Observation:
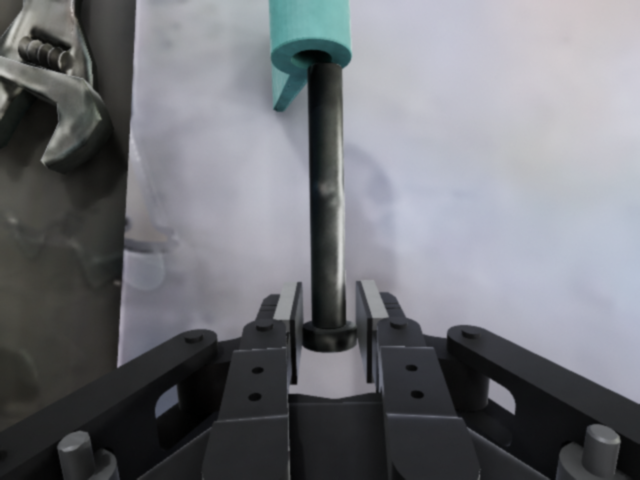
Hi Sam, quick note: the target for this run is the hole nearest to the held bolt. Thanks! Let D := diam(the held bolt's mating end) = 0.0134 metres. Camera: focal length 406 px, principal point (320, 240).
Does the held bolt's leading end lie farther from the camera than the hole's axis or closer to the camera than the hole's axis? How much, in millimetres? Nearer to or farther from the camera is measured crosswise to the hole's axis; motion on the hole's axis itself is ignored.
3.9 mm farther
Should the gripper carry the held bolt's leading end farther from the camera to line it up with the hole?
no
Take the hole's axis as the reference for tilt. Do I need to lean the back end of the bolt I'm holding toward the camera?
Yes.
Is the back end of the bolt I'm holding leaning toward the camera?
No.
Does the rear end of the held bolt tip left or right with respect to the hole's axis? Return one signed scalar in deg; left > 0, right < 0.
1.3
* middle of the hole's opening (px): (311, 59)
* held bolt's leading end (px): (324, 68)
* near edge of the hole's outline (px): (310, 49)
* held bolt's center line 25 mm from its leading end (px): (326, 135)
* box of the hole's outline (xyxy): [291, 49, 331, 69]
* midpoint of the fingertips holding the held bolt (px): (329, 311)
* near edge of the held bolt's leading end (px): (324, 61)
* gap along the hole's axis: 1.6 mm
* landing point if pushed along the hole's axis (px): (324, 64)
